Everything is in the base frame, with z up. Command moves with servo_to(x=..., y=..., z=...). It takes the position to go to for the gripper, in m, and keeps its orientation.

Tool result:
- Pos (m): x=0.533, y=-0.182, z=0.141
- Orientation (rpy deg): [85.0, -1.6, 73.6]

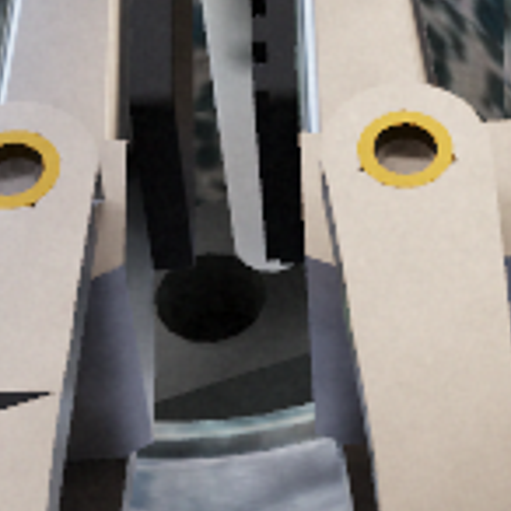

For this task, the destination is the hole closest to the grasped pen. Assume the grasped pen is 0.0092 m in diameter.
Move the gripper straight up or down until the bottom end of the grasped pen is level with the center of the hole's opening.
servo_to(x=0.533, y=-0.182, z=0.139)
